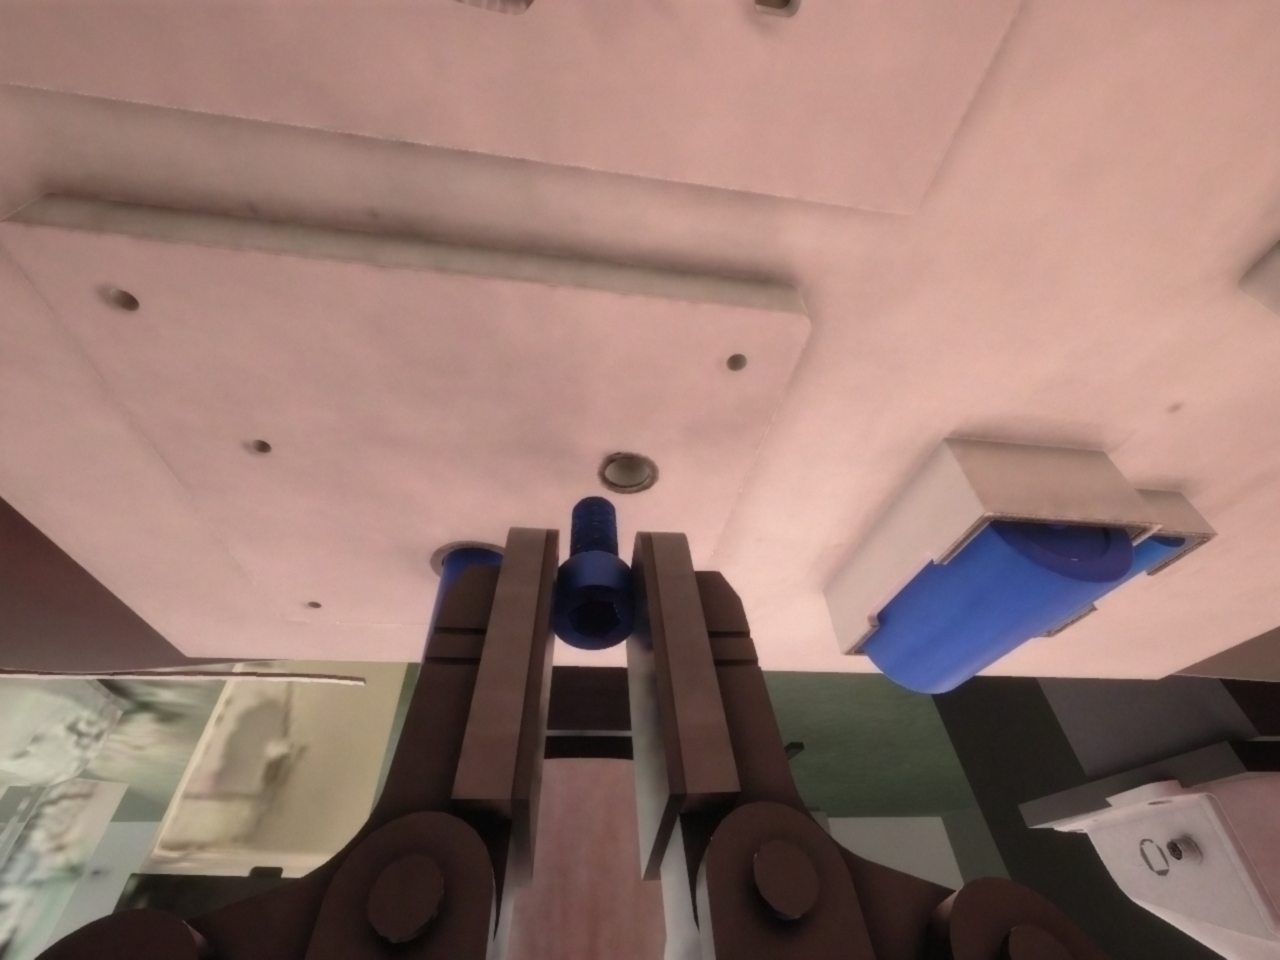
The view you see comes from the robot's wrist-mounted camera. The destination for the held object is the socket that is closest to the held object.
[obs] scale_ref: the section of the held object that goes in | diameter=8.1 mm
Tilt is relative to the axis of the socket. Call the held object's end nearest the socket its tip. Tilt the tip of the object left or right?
Right

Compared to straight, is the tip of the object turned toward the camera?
No

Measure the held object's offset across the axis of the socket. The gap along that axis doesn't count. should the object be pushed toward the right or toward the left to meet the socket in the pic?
toward the right

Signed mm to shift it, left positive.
-6.4 mm

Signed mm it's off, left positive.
6.4 mm
